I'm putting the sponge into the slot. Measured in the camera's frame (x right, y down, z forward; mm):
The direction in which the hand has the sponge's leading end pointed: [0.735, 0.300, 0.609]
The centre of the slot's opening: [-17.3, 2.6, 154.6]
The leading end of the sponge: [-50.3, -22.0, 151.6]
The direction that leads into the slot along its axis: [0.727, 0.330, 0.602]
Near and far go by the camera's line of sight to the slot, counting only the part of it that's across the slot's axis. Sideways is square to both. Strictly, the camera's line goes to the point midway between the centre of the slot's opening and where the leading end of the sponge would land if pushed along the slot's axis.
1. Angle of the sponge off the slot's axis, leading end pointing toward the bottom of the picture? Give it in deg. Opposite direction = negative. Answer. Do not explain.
-2
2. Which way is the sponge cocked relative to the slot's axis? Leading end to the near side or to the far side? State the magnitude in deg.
0 deg
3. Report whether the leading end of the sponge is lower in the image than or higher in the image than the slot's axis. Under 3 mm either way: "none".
higher
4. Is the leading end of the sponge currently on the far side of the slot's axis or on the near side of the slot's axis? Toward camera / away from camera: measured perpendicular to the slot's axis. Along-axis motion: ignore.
far side
